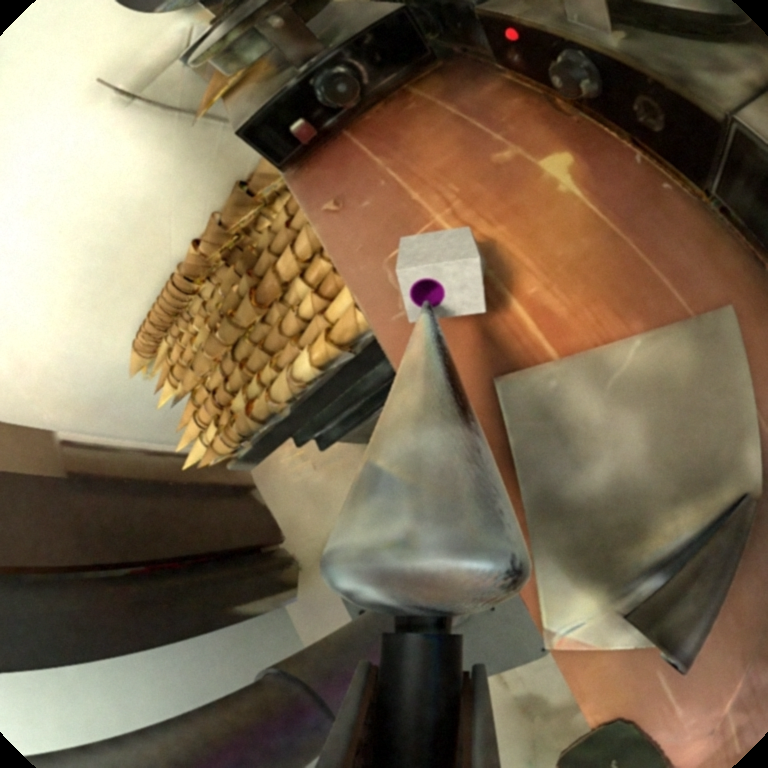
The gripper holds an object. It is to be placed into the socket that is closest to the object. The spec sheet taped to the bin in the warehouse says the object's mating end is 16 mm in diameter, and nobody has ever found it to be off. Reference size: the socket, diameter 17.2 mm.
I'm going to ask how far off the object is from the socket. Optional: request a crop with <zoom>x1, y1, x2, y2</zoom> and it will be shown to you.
<zoom>380, 250, 490, 360</zoom>
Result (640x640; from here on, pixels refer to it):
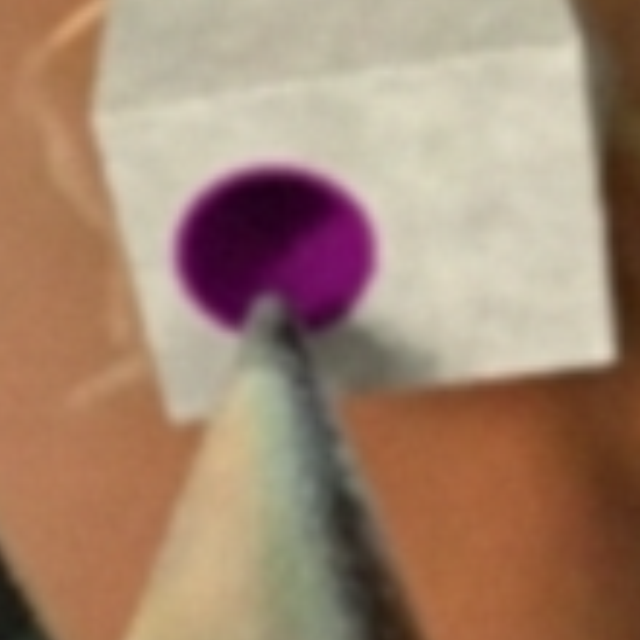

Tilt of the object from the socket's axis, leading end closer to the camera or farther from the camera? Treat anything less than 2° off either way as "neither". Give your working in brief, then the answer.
If it were straight, the object would be seen about 31° from end-on
It's seen about 36° from end-on
Its rear end leans 36 - 31 = 5° farther from the camera, so its leading end points closer to the camera
Answer: closer

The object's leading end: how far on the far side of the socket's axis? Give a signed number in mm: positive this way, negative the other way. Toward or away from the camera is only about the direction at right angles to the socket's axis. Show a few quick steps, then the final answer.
Leading end at (272, 299), socket at (275, 254)
Gap along the axis ≈ 4.1 mm
Pushed straight in, it lands at (272, 277)
Its miss has a component of 23.1 px farther from the camera
Scale that way ≈ 8.96 px/mm
Offset = 23.1 / 8.96 = 2.6 mm
Answer: +2.6
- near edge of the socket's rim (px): (273, 175)
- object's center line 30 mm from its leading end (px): (277, 507)
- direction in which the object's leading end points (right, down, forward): [0.07, -0.76, 0.65]
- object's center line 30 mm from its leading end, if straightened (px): (274, 482)
